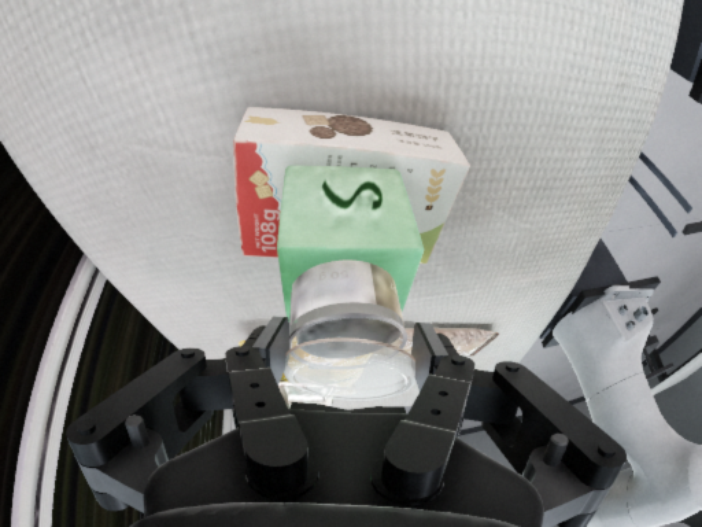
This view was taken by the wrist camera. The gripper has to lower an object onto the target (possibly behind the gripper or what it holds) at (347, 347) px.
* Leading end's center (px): [350, 367]
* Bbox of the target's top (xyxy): [287, 316, 407, 370]
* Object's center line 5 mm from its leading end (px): [350, 377]
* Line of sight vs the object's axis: 68.2°
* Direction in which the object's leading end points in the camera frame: [0.05, -0.77, 0.63]
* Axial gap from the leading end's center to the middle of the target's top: 10.7 mm
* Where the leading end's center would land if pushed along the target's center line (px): [349, 347]
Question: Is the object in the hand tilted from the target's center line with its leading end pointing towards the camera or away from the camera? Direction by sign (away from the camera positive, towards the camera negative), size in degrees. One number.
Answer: -0.7
